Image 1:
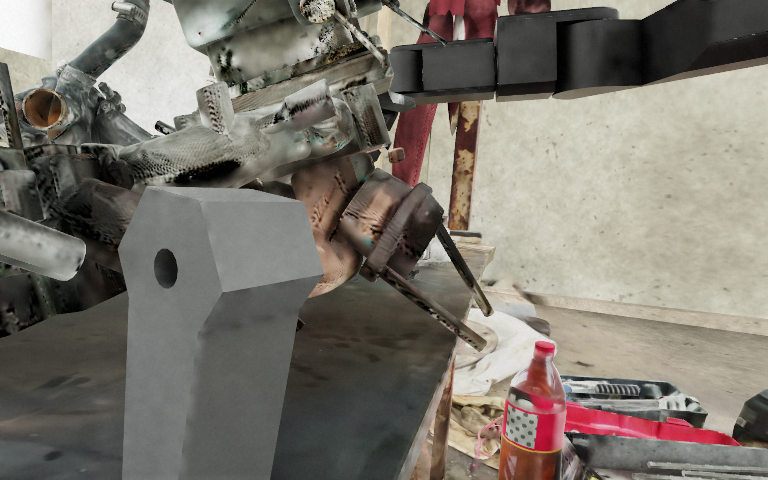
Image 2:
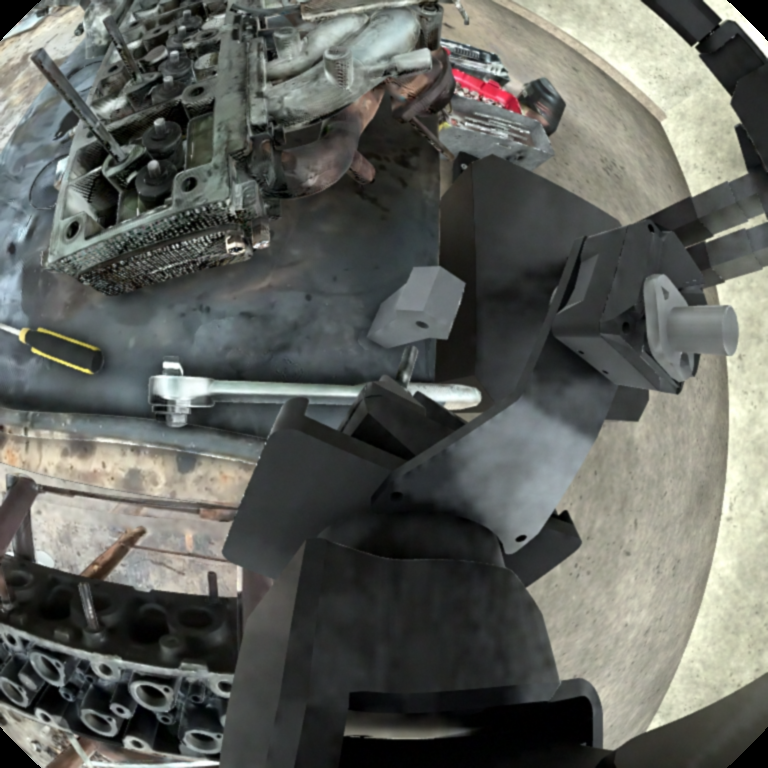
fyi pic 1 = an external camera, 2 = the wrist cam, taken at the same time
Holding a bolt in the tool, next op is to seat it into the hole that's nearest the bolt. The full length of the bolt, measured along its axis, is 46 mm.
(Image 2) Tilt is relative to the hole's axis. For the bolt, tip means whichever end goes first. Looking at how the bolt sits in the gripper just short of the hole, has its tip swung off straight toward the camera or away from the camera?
Its tip has swung 25° away from the camera.
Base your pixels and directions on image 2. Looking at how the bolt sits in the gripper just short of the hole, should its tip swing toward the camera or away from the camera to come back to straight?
Its tip should swing 25° toward the camera.
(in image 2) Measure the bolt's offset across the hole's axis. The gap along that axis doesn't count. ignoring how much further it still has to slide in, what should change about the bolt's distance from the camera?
make it farther
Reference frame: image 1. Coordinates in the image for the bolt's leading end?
(74, 261)
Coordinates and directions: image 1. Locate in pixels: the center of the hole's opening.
(165, 268)
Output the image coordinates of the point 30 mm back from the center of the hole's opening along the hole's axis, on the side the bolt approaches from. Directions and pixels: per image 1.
(9, 287)
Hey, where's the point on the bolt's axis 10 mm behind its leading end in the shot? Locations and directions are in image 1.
(19, 241)
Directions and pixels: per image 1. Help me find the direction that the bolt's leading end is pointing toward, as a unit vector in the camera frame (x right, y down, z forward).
[0.52, 0.37, 0.77]
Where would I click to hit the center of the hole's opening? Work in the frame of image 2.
(422, 324)
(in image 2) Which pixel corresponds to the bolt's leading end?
(411, 350)
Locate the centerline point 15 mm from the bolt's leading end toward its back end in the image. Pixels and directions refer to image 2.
(405, 368)
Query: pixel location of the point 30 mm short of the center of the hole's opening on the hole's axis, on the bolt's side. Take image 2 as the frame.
(404, 369)
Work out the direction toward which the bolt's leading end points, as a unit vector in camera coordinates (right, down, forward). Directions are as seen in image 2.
[0.26, -0.75, 0.60]
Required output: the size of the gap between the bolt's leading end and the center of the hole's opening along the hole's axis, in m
0.0185
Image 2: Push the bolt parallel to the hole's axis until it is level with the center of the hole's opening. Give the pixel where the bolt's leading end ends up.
(422, 322)
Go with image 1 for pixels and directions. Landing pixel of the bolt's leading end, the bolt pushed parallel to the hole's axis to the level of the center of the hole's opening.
(161, 253)
